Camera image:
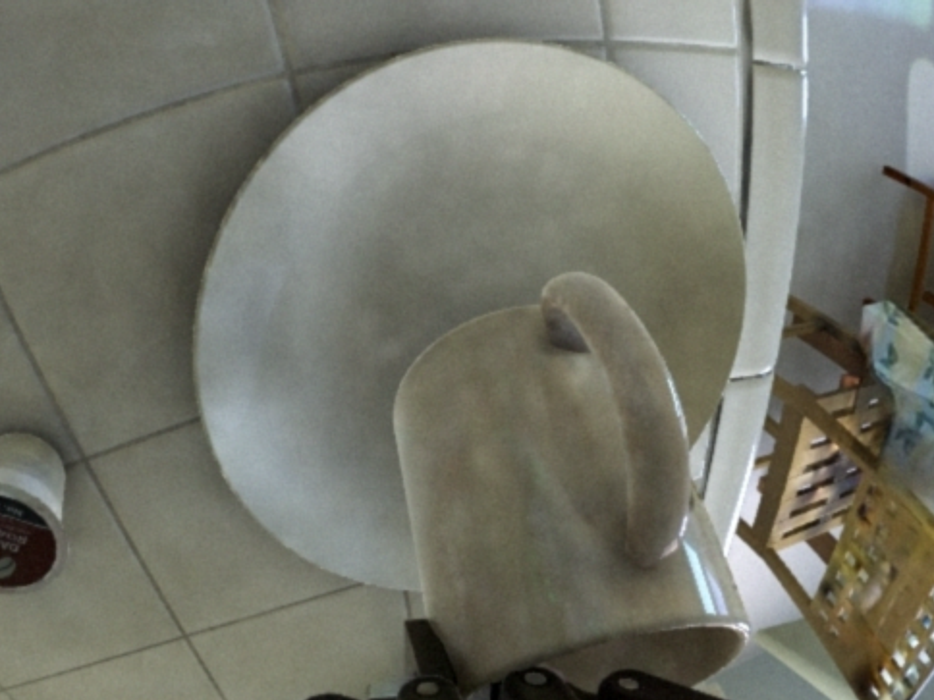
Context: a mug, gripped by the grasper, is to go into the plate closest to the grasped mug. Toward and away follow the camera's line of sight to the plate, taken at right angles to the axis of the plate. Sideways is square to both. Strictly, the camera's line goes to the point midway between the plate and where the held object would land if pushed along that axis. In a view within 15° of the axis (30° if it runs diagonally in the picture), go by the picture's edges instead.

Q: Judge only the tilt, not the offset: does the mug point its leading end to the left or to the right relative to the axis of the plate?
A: right
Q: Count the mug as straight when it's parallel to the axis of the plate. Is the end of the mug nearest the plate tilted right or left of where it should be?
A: right
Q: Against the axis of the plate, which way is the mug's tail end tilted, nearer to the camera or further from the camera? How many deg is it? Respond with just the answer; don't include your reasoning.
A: 7.8° further
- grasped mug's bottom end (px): [514, 399]
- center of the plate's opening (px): [515, 362]
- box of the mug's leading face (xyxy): [394, 302, 628, 473]
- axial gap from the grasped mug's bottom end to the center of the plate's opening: 14.4 mm
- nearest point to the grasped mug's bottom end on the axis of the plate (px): [533, 381]
